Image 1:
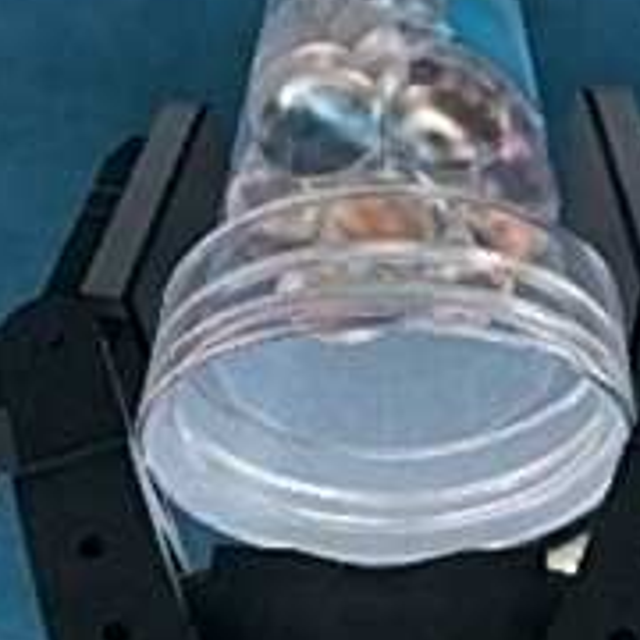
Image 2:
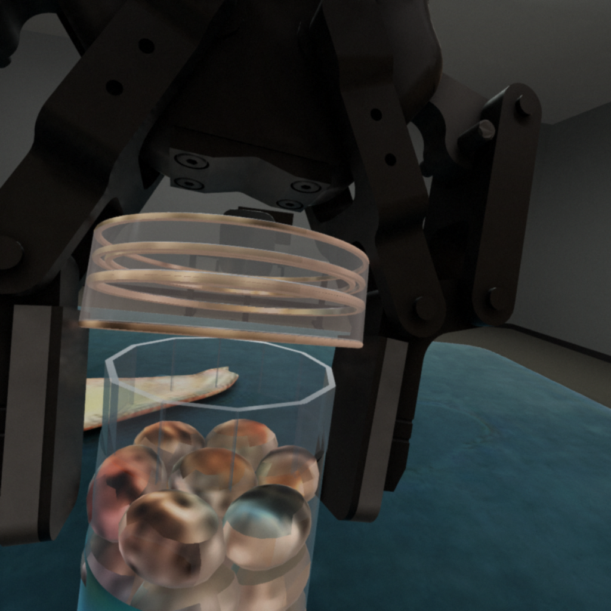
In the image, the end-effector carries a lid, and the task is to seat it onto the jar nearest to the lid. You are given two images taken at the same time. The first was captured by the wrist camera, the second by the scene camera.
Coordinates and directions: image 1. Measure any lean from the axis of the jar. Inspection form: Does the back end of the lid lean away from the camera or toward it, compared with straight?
The back end leans 13.9° away from the camera.
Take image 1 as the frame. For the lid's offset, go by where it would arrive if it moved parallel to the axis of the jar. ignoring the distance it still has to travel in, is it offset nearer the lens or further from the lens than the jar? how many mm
nearer the lens, 5 mm
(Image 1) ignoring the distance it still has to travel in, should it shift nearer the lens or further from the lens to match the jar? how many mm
further from the lens, 5 mm
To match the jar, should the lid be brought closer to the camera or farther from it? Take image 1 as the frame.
Farther
